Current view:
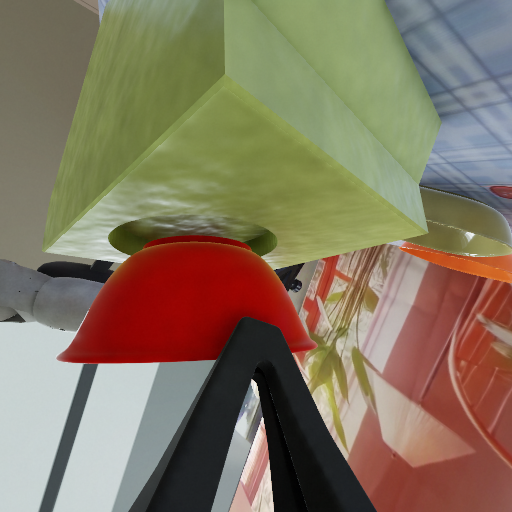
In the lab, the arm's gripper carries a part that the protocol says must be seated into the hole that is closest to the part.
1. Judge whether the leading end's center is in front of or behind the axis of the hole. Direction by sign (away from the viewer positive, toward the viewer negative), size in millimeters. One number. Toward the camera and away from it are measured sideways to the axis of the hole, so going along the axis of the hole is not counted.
6.7

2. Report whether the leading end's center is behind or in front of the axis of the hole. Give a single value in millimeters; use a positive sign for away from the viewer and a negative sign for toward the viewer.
6.7

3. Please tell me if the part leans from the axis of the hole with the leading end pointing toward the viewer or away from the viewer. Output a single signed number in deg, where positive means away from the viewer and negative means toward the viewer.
-1
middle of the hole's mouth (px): (197, 246)
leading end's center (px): (199, 252)
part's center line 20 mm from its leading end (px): (198, 290)
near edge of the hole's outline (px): (197, 214)
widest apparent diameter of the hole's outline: 169 px
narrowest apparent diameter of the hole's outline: 51 px
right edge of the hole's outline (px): (275, 248)

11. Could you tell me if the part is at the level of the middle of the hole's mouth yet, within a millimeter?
yes
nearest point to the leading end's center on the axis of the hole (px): (197, 248)
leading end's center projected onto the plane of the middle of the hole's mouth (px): (199, 250)
